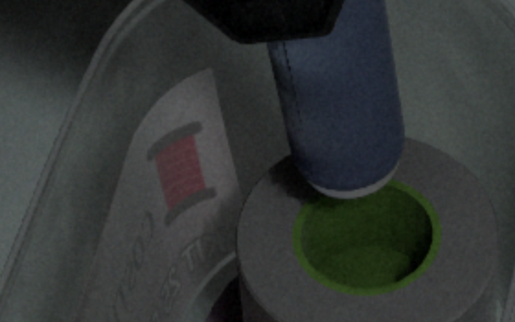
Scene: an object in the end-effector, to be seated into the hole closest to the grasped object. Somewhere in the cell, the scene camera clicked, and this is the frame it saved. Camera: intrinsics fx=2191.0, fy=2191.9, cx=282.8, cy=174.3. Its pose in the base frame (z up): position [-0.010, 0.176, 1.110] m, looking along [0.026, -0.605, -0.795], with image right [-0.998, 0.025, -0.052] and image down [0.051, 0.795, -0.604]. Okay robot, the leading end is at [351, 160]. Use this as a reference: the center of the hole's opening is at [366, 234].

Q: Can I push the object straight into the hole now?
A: Not yet. Swing the object's upper end 3° right and 2° to the far side, pivoting on its leading end. Shift the object 1.9 mm right and 3.0 mm to the near side. Then slide it straight in.
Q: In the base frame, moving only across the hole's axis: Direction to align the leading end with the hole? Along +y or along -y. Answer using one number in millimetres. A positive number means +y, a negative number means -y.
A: 3.0
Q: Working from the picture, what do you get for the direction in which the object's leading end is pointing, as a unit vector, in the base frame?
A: [-0.06, -0.04, -1.00]
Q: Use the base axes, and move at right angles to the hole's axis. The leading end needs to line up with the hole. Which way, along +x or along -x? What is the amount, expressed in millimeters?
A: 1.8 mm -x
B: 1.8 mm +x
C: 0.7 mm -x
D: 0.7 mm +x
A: A
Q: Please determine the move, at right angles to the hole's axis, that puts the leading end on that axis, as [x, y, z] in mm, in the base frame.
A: [-1.8, 3.0, 0.0]
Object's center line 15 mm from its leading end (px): [342, 101]
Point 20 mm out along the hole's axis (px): [363, 155]
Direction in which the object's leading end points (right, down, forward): [0.11, 0.57, 0.82]
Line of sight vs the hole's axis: 36°
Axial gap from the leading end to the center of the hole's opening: 14.8 mm
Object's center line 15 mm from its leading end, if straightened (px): [348, 97]
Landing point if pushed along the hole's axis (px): [353, 219]
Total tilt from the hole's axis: 4°
